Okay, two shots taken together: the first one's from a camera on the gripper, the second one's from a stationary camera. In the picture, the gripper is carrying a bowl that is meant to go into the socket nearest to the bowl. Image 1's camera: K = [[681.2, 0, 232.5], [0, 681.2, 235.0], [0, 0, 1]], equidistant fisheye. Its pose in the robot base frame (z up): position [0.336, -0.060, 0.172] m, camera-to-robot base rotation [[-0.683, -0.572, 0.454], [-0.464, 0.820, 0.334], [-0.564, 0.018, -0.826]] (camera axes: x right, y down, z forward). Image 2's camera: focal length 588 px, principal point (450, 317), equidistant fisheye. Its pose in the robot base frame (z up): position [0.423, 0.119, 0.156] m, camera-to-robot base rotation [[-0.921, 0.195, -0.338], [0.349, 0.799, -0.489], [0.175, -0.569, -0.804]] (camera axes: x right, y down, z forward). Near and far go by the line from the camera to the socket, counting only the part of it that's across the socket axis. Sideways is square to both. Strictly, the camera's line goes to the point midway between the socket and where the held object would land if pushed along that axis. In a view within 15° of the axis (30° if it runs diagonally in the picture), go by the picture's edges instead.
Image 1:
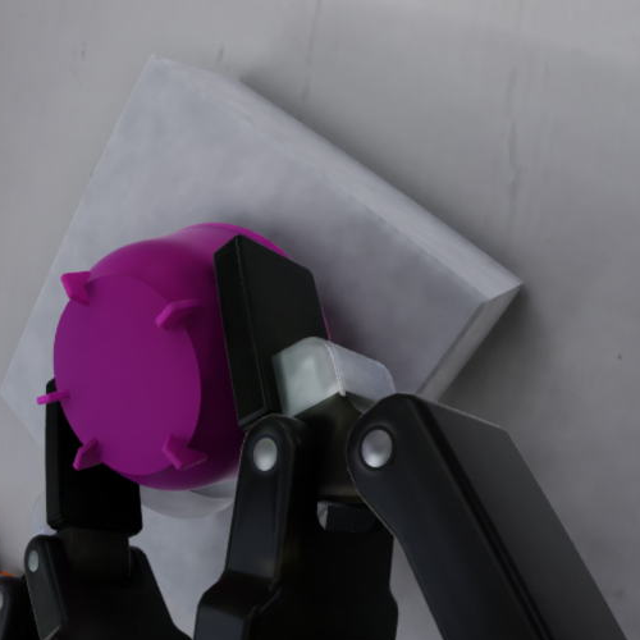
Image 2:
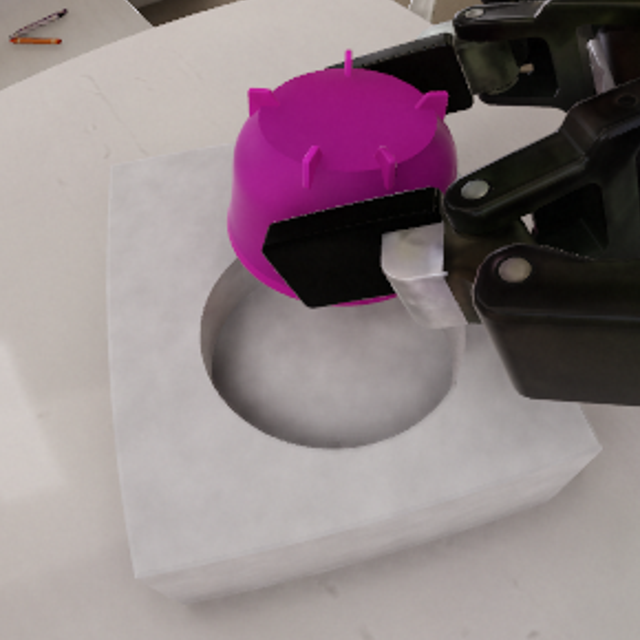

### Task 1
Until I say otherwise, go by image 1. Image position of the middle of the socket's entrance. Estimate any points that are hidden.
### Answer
(160, 404)
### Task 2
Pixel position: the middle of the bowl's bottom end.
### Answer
(215, 353)
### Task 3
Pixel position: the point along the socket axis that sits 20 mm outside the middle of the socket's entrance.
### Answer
(106, 421)
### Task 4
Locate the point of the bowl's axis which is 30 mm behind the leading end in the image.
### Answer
(125, 375)
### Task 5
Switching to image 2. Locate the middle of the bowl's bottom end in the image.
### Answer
(342, 213)
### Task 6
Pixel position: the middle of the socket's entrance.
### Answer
(332, 323)
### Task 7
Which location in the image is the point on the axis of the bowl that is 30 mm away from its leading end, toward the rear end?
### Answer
(347, 119)
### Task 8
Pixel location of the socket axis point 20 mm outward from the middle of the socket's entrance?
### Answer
(334, 269)
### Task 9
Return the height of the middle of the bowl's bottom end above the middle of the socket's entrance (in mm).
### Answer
7.3 mm
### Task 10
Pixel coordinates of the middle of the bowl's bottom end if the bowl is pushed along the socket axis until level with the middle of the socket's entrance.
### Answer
(341, 233)
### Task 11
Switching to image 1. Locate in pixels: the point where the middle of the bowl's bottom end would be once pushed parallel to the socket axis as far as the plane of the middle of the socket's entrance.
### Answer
(234, 348)
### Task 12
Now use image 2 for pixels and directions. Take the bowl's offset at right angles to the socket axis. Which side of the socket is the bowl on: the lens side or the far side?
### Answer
the far side
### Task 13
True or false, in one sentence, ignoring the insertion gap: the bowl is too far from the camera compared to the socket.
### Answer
True, it is too far from the camera.
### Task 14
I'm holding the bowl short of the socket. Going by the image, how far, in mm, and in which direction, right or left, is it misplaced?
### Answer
1.5 mm, right
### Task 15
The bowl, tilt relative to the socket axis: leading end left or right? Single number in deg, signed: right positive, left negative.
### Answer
1
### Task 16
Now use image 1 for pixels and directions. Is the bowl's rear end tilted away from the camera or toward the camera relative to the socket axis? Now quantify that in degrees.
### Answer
0°
